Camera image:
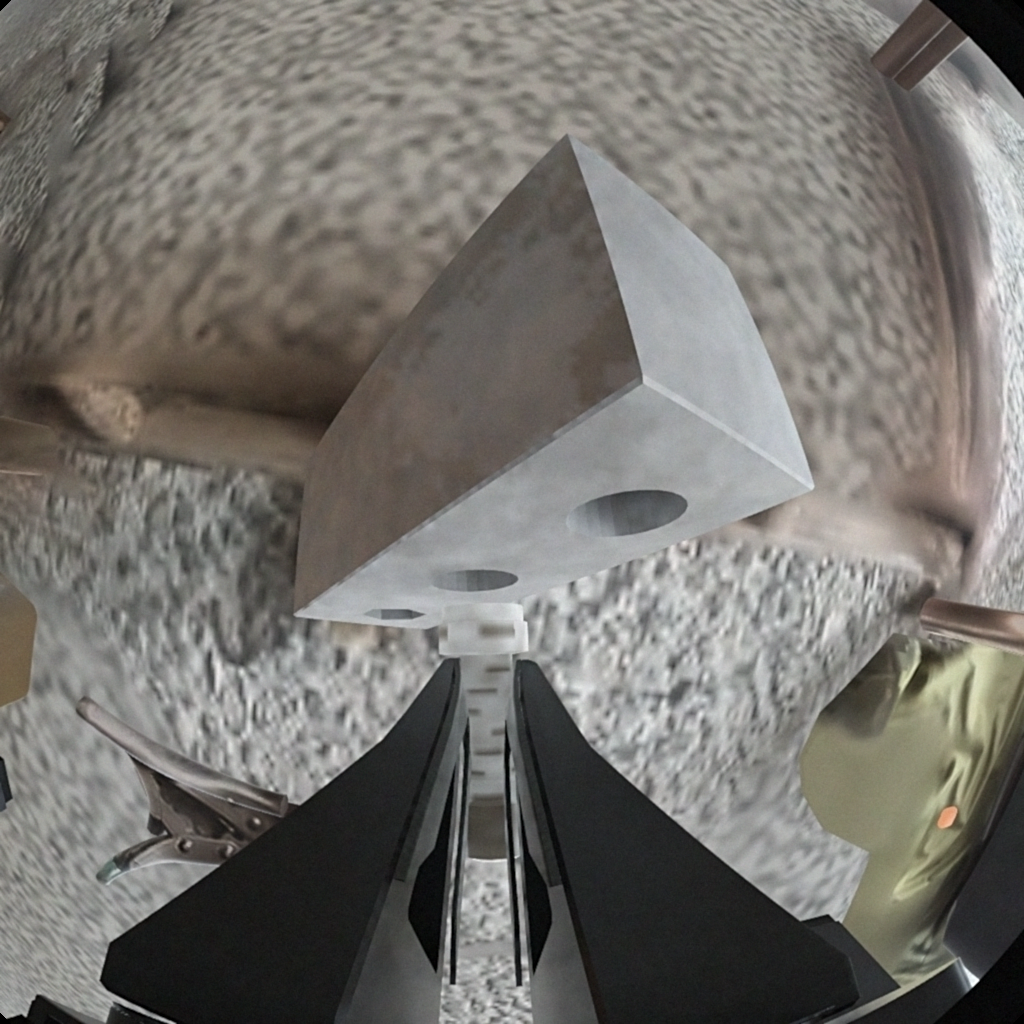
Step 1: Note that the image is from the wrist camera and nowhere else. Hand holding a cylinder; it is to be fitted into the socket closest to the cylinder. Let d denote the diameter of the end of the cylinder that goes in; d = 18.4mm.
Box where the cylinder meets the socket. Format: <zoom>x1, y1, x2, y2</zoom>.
<zoom>260, 460, 710, 910</zoom>
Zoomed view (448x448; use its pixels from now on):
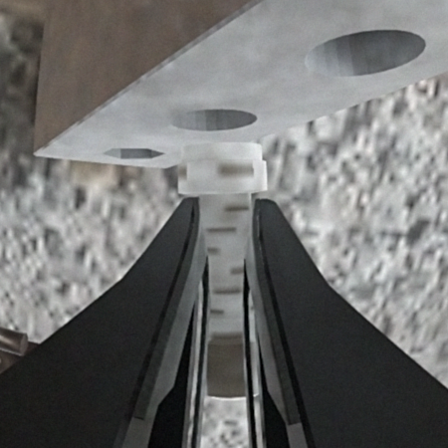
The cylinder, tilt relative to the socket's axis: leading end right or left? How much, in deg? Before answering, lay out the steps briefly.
Leading end at [221, 145]
50 mm back along its center line: [231, 373]
If it were straight, that would be at [234, 378]
The difference has a component of 1.9 px left
At about 4.86 px/mm, that's 1.9 / 4.86 = 0.4 mm
Its back end leans asin(0.4 / 50) = 0° that way
Final answer: 0 deg
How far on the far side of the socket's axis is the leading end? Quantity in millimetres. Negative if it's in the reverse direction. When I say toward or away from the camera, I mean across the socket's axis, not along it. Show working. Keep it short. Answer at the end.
Leading end at [221, 145], socket at [213, 121]
Gap along the axis ≈ 7.1 mm
Pushed straight in, it lands at [219, 113]
Its miss has a component of 7.6 px to the near side
Scale that way ≈ 1.14 px/mm
Offset = 7.6 / 1.14 = 6.7 mm
Final answer: -6.7
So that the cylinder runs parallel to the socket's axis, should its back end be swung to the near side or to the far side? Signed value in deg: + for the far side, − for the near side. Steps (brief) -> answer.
If it were straight, the cylinder would be seen about 79° from end-on
It's seen about 83° from end-on
Its back end leans 83 - 79 = 4° to the far side, so its leading end points to the near side
Final answer: -4
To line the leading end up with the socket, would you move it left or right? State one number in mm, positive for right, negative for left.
-1.5
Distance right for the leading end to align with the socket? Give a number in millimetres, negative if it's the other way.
-1.5
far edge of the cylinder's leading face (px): [221, 149]
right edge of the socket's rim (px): [257, 119]
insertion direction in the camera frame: [-0.06, -0.92, 0.38]
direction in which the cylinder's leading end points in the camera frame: [-0.05, -0.95, 0.31]
